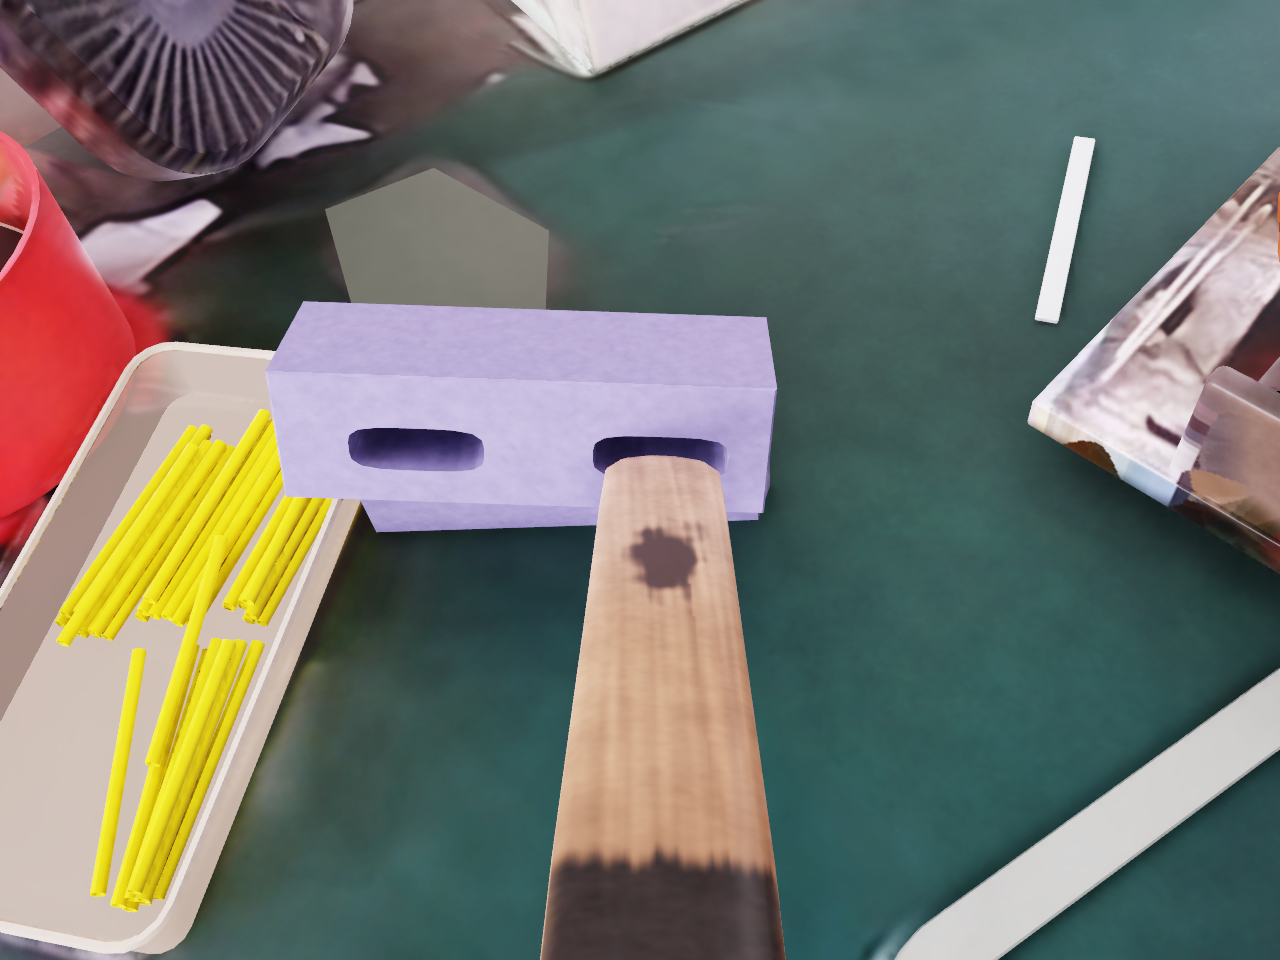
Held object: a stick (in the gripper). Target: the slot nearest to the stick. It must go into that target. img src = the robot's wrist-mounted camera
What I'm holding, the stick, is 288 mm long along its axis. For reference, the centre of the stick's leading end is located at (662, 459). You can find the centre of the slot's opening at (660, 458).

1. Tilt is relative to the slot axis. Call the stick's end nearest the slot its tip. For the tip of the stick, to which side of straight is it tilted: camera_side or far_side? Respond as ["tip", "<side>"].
["tip", "far_side"]

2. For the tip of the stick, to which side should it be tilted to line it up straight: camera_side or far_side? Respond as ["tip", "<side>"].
["tip", "camera_side"]

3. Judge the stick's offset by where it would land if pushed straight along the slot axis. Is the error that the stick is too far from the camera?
No

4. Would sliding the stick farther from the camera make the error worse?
No

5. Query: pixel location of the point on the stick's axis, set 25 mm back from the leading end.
(662, 525)

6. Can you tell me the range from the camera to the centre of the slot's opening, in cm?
24.7 cm

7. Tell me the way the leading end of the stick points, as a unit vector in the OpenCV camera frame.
[0.02, -0.48, 0.88]

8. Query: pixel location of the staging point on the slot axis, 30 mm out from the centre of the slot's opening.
(660, 548)

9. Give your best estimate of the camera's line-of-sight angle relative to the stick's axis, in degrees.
28 degrees

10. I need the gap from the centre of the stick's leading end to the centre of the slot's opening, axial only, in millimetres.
6.9 mm

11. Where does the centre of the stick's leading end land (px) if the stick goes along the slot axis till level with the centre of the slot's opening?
(662, 440)

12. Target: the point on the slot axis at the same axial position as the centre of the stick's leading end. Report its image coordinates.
(660, 477)

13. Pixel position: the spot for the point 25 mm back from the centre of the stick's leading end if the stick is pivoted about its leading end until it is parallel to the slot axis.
(662, 536)

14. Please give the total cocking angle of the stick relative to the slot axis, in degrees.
5 degrees
